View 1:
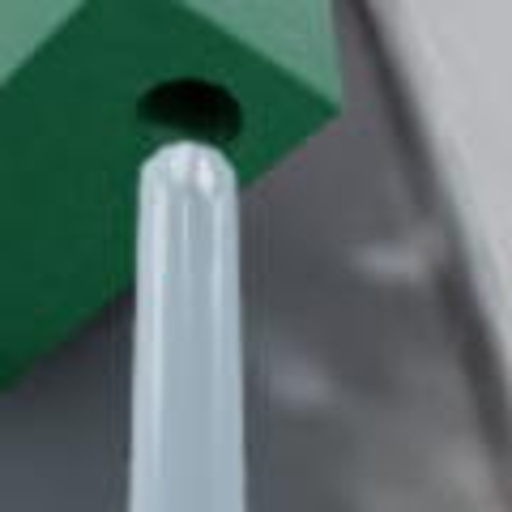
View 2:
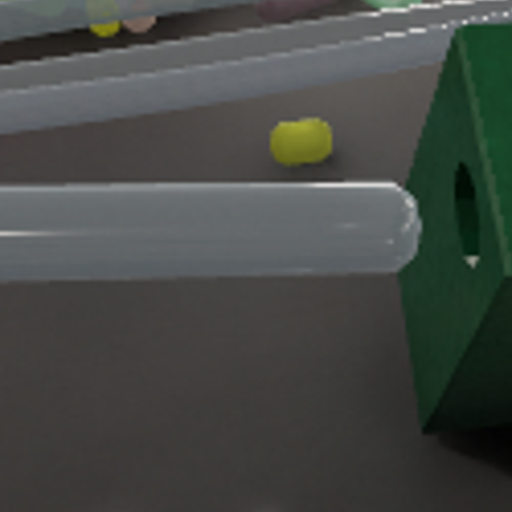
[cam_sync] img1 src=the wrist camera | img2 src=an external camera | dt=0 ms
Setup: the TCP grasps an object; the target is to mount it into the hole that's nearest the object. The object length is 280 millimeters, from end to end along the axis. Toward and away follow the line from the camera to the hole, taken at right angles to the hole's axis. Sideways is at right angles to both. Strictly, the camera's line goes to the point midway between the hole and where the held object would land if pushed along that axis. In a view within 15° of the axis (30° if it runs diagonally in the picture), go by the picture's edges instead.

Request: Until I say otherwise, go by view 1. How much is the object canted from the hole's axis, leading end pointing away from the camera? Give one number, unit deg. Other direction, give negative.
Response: 4
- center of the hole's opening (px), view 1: (188, 119)
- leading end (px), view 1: (187, 161)
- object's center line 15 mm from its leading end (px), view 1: (187, 300)
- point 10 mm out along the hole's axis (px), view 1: (191, 211)
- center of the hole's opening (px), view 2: (466, 213)
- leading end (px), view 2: (420, 225)
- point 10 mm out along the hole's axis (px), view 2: (345, 224)
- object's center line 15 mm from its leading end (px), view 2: (234, 229)
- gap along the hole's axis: 3.8 mm
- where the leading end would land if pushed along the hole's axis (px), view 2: (466, 221)
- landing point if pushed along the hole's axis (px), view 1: (186, 128)
